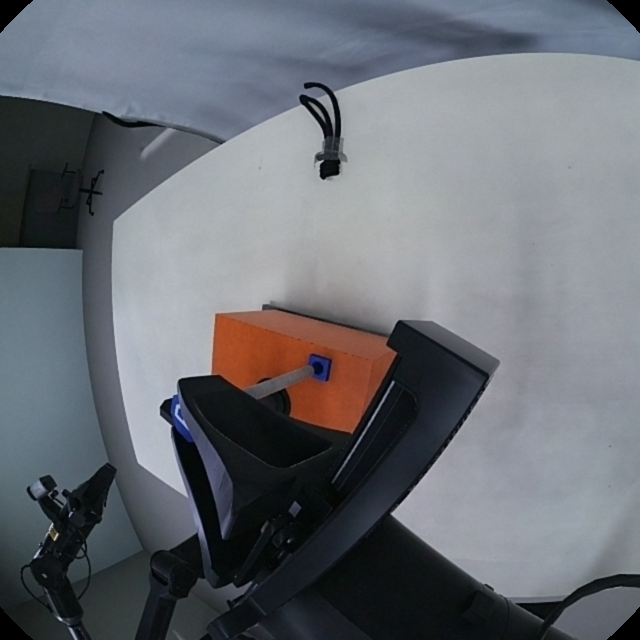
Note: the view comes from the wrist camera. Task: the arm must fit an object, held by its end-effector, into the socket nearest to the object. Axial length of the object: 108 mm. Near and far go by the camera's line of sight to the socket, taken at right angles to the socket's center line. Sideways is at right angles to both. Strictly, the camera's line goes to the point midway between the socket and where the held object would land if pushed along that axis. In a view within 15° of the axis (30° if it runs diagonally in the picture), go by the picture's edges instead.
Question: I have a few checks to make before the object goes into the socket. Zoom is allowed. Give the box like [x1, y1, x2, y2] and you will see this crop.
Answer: [250, 320, 350, 420]
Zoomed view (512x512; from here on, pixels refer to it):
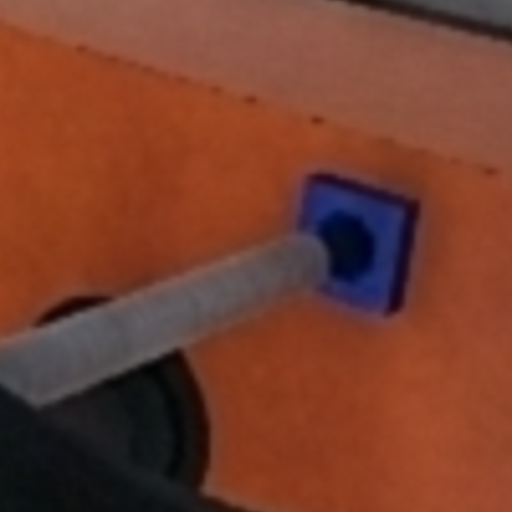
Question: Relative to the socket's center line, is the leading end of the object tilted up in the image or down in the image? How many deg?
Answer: 0°
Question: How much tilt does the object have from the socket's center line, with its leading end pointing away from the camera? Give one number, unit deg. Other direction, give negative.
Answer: 1
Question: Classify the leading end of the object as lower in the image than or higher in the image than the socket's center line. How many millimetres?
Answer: higher, 0.3 mm
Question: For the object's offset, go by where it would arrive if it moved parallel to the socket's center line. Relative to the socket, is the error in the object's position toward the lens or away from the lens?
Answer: Toward the lens
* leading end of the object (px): [316, 256]
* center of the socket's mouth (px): [345, 246]
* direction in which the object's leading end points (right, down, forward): [0.49, -0.07, 0.87]
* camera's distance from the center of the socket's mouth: 22.1 cm
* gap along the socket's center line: 10.5 mm
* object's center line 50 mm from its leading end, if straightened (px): [82, 347]
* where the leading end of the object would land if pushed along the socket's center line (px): [354, 241]
